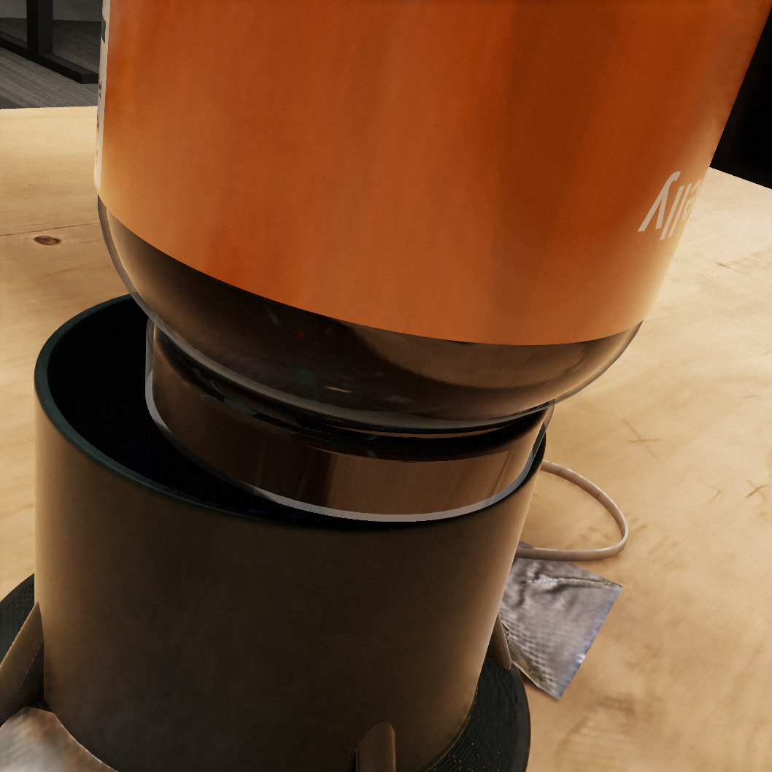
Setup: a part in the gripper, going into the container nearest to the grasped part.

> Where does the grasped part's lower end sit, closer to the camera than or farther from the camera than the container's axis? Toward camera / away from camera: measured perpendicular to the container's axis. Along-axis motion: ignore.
closer
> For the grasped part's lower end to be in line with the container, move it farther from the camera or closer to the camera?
farther
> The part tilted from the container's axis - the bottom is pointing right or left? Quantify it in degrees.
1° left
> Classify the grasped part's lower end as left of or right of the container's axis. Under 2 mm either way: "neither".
right
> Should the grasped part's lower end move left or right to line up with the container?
left
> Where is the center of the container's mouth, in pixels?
[305, 381]
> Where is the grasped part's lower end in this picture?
[347, 408]
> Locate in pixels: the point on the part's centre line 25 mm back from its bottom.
[379, 245]
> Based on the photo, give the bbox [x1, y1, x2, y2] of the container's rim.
[48, 285, 535, 519]
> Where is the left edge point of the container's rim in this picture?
[58, 339]
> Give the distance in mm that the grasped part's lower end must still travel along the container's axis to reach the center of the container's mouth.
4.7 mm
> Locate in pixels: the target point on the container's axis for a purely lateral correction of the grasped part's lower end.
[309, 355]
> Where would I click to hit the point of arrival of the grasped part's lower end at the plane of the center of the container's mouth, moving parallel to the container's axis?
[342, 435]
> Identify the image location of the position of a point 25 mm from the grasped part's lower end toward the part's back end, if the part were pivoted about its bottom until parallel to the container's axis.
[376, 244]
